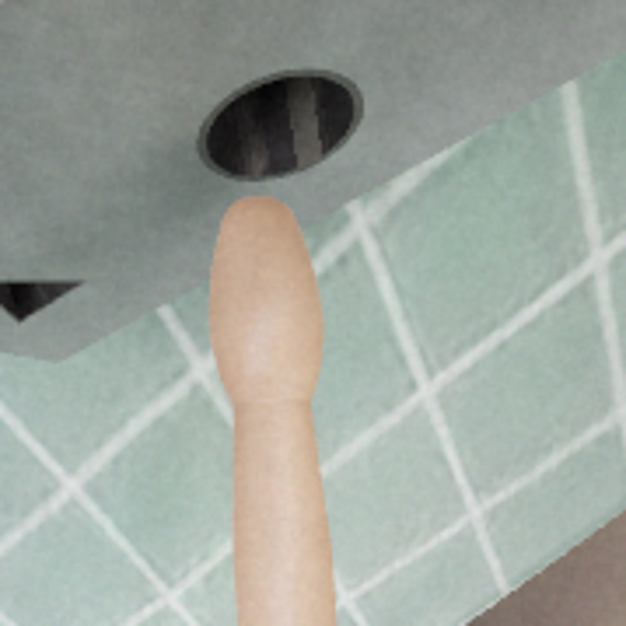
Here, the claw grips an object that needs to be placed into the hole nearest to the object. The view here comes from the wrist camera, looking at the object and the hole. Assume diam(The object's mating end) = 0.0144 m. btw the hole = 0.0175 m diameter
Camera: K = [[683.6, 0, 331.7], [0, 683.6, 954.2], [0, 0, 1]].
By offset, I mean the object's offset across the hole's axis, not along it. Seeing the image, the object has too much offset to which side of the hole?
The left
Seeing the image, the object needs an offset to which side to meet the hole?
The right
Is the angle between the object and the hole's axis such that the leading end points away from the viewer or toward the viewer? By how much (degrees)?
6° toward
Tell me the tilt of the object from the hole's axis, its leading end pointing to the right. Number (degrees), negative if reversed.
8
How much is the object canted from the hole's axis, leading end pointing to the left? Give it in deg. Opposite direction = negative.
-8
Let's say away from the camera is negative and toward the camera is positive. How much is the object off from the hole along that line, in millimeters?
+2.9 mm
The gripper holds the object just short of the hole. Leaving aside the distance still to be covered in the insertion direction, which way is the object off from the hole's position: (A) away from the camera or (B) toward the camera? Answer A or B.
B
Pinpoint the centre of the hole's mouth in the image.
(280, 130)
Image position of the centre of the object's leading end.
(257, 202)
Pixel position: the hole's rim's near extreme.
(273, 80)
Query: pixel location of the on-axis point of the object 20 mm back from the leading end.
(273, 419)
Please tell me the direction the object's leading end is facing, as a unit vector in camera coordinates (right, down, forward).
[-0.04, -0.84, -0.55]
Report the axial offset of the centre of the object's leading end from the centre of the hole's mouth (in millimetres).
6.4
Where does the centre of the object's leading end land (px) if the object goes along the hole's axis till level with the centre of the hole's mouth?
(244, 125)
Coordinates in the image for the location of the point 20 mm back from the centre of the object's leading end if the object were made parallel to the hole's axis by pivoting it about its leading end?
(293, 413)
